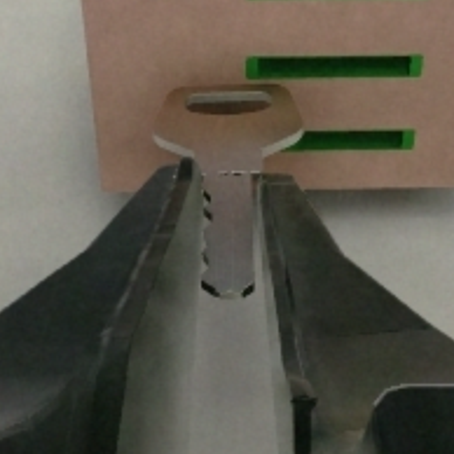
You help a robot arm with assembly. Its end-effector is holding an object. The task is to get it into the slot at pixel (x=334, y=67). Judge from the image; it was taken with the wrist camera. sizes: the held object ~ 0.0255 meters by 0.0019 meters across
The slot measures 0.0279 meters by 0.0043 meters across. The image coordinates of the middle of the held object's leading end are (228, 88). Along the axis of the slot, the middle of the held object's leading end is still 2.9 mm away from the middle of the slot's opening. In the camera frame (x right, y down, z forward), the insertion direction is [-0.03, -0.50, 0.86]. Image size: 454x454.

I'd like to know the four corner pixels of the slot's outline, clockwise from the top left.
(258, 57), (411, 56), (409, 75), (258, 77)

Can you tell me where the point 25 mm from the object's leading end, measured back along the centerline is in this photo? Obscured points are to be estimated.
(227, 176)

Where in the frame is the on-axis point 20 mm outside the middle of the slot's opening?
(346, 133)

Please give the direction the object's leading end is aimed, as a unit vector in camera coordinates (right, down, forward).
[-0.03, -0.48, 0.88]

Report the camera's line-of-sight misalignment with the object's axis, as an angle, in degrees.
33.2°

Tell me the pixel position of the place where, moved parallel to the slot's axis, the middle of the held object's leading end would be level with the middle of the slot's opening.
(228, 79)

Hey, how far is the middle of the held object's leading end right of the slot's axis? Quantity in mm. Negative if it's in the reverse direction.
-19

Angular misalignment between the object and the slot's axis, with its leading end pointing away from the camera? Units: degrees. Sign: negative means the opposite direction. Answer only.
1.3
